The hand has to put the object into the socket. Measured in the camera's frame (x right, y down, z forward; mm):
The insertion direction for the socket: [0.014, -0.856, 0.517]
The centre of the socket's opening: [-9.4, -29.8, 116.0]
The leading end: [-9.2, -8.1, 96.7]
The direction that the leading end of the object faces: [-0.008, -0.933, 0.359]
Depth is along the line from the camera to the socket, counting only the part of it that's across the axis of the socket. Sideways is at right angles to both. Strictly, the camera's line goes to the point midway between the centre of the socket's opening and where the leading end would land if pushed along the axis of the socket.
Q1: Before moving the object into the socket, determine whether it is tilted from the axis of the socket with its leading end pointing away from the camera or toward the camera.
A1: toward
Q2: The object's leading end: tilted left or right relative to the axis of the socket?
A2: left
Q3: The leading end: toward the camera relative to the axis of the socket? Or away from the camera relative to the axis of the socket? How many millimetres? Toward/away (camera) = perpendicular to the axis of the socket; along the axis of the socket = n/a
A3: 5.3 mm toward
